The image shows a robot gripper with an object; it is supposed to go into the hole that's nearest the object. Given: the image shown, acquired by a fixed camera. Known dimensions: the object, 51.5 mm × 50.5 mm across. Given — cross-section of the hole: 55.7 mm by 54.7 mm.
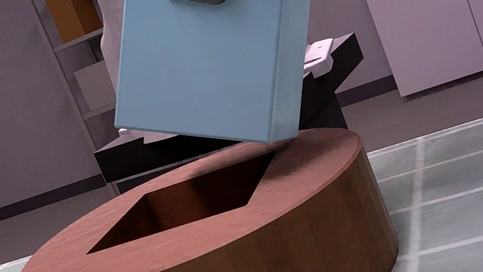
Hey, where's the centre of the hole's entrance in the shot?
(188, 198)
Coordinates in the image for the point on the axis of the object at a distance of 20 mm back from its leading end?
(217, 74)
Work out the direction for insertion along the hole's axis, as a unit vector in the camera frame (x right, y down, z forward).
[0.37, 0.92, 0.15]
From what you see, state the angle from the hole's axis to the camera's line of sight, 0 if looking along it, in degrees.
76.9
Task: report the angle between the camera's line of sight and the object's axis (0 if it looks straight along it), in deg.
86.6
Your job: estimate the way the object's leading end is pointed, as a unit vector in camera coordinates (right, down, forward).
[-0.09, 1.00, 0.05]
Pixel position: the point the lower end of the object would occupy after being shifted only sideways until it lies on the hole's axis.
(169, 154)
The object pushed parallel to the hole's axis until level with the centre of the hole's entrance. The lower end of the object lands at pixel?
(229, 176)
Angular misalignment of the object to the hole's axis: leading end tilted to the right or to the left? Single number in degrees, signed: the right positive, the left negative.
-27.2
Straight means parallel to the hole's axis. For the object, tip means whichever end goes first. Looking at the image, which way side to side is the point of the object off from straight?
Left
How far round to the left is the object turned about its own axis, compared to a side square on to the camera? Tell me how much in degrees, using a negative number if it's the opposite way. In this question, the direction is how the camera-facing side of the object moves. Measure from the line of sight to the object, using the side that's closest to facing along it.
+16.2
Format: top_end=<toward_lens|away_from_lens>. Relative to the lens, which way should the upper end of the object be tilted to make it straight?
top_end=toward_lens
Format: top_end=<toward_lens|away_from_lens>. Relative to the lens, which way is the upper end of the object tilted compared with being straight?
top_end=away_from_lens
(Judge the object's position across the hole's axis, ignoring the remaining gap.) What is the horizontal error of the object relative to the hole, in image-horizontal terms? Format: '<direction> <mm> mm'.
right 15.9 mm
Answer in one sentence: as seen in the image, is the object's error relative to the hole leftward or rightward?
Its error is rightward.
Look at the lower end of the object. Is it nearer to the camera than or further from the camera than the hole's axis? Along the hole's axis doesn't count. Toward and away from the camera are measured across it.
further
